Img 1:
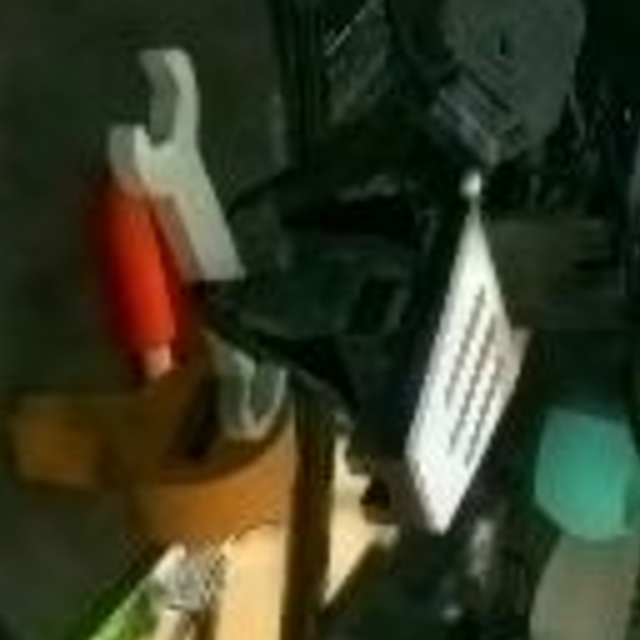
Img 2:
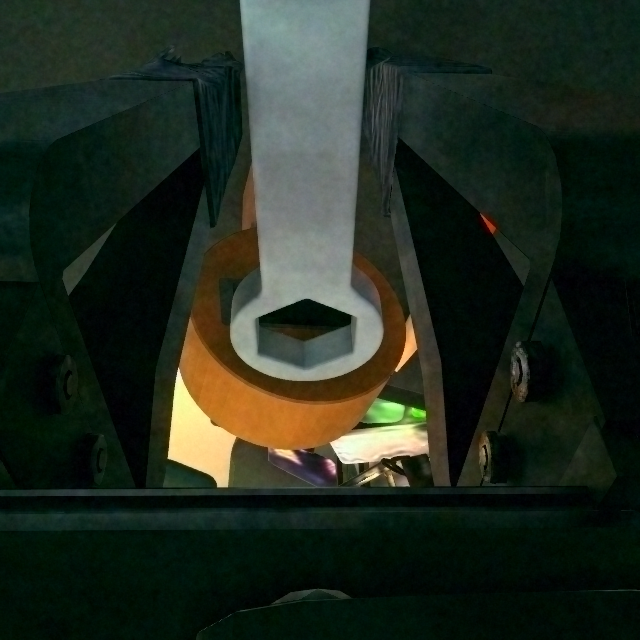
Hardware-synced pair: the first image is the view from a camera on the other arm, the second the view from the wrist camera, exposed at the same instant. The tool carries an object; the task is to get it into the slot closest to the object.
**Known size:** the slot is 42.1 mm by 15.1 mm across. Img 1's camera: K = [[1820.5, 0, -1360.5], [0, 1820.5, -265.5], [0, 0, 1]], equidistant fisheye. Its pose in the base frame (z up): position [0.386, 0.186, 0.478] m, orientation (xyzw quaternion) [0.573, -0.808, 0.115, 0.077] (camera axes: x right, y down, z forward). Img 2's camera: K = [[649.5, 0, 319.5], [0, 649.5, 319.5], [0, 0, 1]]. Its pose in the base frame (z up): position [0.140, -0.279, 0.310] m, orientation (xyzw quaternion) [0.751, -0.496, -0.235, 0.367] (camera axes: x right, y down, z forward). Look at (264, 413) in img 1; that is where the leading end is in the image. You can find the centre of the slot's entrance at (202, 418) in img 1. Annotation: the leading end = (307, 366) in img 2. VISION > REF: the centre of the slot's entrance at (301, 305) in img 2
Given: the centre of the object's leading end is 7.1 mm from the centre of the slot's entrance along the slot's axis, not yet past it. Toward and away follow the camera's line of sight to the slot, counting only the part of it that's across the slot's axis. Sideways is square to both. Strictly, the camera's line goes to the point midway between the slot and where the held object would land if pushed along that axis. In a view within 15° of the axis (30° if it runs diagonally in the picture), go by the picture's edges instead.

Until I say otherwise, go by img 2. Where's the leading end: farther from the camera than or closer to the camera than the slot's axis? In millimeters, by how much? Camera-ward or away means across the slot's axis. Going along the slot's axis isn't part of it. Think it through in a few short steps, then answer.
Img 2: leading end at (307, 366), slot at (301, 305)
Img 1: leading end at (264, 413), slot at (202, 418)
Let g be the gap along the axis, d the offset away from img 2's camera, and s the offset to the right in img 2
s ≈ 8.8 mm
In img 2 it looks -14.8 mm out along the axis: 0.67 g + 0.75 d - 0.02 s = -14.8
In img 1 it looks 23.2 mm across the axis (right is positive): -0.63 d + 0.78 s = 23.2
Solving: g = 7.2 mm, d = -25.9 mm
So: 25.9 mm closer
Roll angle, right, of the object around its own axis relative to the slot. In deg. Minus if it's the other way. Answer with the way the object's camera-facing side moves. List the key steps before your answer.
Across its leading end, its midline runs from (280, 367) to (334, 365)
Matched to the slot, that would run from (280, 370) to (334, 363)
So it's rolled about 7° left
So: -7
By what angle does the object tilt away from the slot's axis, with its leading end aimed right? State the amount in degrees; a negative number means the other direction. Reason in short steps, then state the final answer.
Leading end at (307, 366)
50 mm back along its center line: (305, 229)
If it were straight, that would be at (368, 240)
The difference has a component of 62.0 px left
At about 4.65 px/mm, that's 62.0 / 4.65 = 13.3 mm
Its back end leans asin(13.3 / 50) = 15° that way, so its leading end points right
So: +15
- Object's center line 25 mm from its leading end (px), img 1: (249, 370)
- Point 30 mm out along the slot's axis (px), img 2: (329, 237)
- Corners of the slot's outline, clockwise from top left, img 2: (232, 282), (360, 290), (369, 328), (235, 321)
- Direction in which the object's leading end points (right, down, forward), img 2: [0.00, 0.64, 0.76]
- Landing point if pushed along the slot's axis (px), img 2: (301, 380)
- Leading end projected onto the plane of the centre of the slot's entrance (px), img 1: (266, 429)
